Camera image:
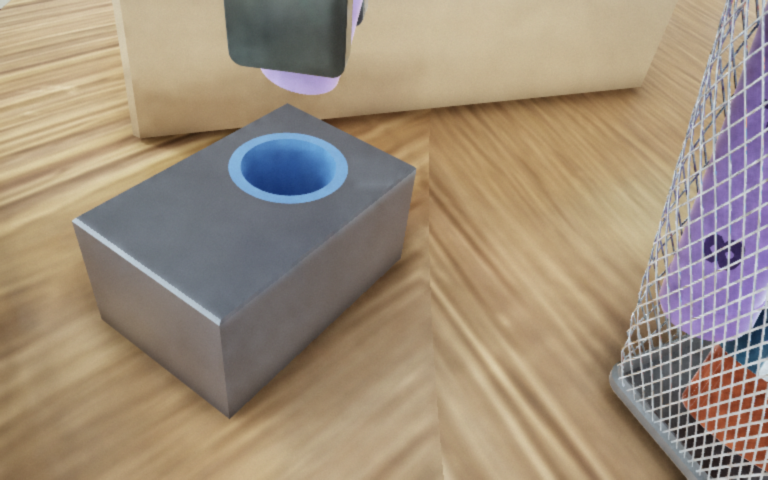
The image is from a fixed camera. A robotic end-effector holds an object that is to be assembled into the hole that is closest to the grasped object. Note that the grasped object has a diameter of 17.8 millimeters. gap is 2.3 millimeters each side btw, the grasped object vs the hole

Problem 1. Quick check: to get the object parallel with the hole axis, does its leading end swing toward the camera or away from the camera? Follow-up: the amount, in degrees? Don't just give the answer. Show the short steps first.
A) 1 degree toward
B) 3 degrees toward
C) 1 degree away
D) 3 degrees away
Leading end at (299, 72)
10 mm back along its center line: (309, 28)
If it were straight, that would be at (299, 25)
The difference has a component of 1.3 px toward the camera
At about 2.2 px/mm, that's 1.3 / 2.2 = 0.6 mm
Its rear end leans asin(0.6 / 10) = 3° that way, so its leading end points away from the camera
Final answer: B
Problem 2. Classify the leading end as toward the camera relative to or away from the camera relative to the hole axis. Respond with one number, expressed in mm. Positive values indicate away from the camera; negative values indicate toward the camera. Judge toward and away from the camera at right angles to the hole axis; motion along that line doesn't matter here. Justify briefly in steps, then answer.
Leading end at (299, 72), hole at (289, 165)
Gap along the axis ≈ 24.4 mm
Pushed straight in, it lands at (297, 166)
Its miss has a component of 0.9 px toward the camera
Scale that way ≈ 2.54 px/mm
Offset = 0.9 / 2.54 = 0.4 mm
Final answer: -0.4
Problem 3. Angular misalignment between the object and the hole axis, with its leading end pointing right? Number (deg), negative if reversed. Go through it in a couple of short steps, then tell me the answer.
Leading end at (299, 72)
10 mm back along its center line: (309, 28)
If it were straight, that would be at (299, 25)
The difference has a component of 9.2 px right
At about 5.11 px/mm, that's 9.2 / 5.11 = 1.8 mm
Its rear end leans asin(1.8 / 10) = 10° that way, so its leading end points left
Final answer: -10
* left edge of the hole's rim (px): (240, 164)
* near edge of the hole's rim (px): (288, 195)
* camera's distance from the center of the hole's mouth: 14.9 cm
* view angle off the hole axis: 54 degrees
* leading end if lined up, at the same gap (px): (289, 70)
